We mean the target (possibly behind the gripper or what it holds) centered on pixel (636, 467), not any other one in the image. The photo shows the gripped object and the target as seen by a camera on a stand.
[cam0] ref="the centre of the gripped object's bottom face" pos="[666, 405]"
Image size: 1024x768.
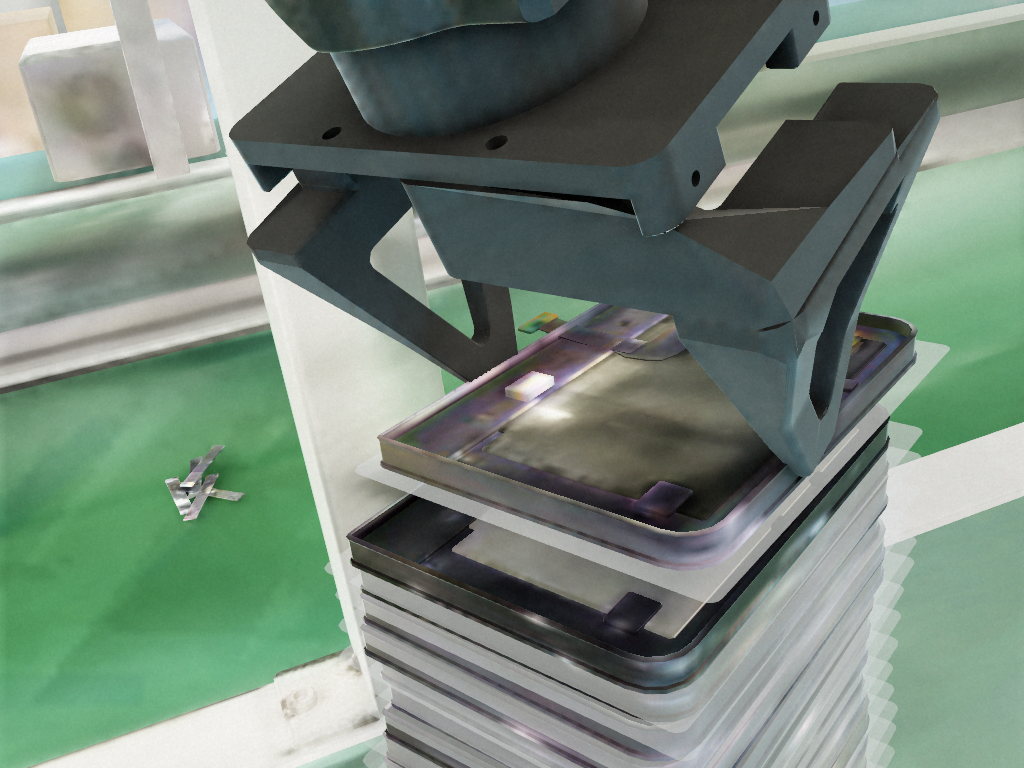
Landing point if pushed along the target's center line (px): [668, 441]
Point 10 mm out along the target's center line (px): [634, 432]
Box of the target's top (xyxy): [340, 345, 904, 676]
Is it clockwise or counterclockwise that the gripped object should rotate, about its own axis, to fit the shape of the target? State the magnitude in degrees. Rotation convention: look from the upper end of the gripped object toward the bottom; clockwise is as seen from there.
1° counterclockwise
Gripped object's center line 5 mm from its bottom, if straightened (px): [665, 388]
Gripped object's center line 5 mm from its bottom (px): [665, 388]
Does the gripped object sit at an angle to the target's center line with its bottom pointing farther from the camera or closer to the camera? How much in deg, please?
1° closer
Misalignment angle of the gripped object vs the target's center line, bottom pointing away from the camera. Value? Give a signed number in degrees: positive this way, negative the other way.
-1
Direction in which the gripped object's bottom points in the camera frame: [0.11, 0.90, 0.43]
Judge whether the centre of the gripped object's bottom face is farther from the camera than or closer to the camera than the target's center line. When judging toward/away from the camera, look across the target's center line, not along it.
Farther
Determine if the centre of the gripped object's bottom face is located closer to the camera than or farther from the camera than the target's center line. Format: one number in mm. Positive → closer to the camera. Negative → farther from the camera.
-12.1
